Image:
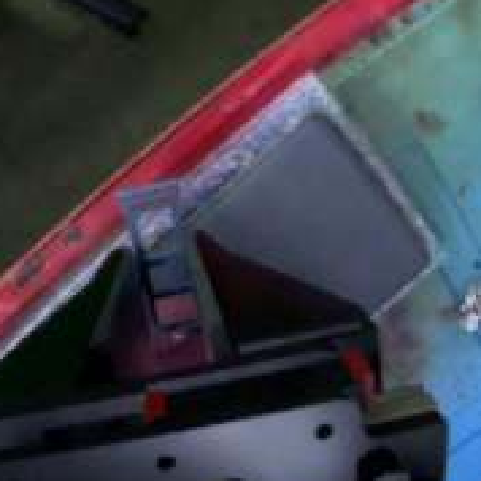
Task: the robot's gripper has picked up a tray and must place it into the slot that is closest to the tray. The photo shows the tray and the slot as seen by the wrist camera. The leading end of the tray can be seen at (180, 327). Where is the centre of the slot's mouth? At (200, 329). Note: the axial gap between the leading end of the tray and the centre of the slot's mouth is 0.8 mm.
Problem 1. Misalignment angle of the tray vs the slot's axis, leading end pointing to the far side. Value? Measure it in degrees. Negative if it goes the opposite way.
+3
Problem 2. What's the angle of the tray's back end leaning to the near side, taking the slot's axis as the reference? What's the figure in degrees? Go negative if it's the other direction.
+3
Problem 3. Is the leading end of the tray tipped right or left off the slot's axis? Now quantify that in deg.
5 deg left
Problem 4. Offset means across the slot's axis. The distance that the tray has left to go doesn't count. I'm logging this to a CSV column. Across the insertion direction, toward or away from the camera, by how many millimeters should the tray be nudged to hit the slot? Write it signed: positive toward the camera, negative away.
4.2
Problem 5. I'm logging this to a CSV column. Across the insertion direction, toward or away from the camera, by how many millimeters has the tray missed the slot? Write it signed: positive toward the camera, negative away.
-4.2
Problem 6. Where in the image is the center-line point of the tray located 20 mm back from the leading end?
(165, 263)
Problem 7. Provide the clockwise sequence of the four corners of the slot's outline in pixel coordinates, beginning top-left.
(173, 336), (226, 319), (227, 322), (173, 339)
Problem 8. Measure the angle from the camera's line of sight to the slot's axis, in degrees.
66
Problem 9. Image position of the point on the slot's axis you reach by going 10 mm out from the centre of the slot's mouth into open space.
(189, 297)
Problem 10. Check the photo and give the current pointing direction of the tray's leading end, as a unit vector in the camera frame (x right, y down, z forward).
[0.23, 0.87, 0.45]
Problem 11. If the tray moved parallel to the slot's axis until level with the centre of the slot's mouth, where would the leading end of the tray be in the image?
(181, 329)
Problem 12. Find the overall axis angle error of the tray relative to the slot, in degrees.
6
